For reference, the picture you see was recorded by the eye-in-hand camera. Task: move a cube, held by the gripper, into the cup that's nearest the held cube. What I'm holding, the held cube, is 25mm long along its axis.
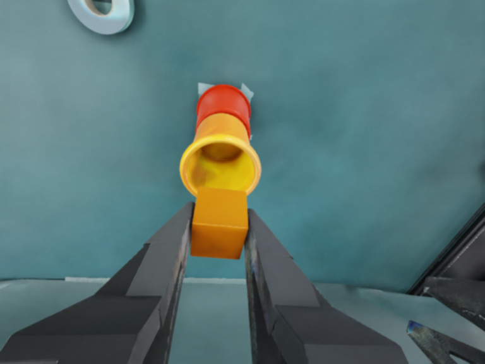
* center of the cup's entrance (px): (220, 174)
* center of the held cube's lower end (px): (220, 205)
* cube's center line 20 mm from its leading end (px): (218, 235)
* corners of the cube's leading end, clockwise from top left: (198, 185), (246, 190), (239, 222), (195, 218)
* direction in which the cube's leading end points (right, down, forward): [-0.02, -0.64, 0.77]
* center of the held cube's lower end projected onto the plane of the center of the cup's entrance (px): (221, 159)
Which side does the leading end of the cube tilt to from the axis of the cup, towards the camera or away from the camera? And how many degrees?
towards, 4.7°
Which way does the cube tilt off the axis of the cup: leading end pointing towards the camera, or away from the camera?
towards
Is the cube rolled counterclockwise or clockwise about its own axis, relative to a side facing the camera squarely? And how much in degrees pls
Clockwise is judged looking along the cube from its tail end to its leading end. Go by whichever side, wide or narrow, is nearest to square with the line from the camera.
clockwise, 3.9°
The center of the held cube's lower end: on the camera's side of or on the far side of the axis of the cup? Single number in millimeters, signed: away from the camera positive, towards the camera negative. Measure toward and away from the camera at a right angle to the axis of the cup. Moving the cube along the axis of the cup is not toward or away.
-13
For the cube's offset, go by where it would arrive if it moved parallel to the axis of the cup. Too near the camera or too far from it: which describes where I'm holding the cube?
Too near the camera.
